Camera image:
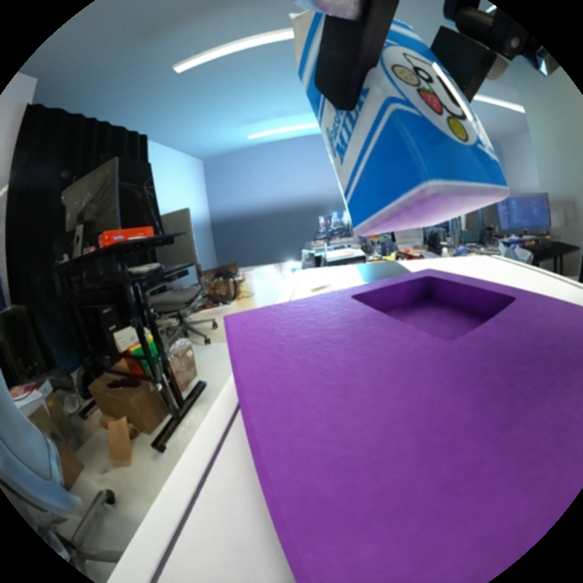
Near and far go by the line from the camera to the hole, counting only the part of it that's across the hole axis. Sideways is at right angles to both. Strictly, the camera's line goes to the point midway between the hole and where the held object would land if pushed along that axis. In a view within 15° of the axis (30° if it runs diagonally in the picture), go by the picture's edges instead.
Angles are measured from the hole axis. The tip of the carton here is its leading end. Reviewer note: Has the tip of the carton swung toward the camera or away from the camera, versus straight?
The tip has swung 8° toward the camera.

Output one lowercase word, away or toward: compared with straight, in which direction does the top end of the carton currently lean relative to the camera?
away

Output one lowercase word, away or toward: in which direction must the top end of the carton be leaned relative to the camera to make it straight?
toward

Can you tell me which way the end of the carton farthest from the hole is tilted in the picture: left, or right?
Left
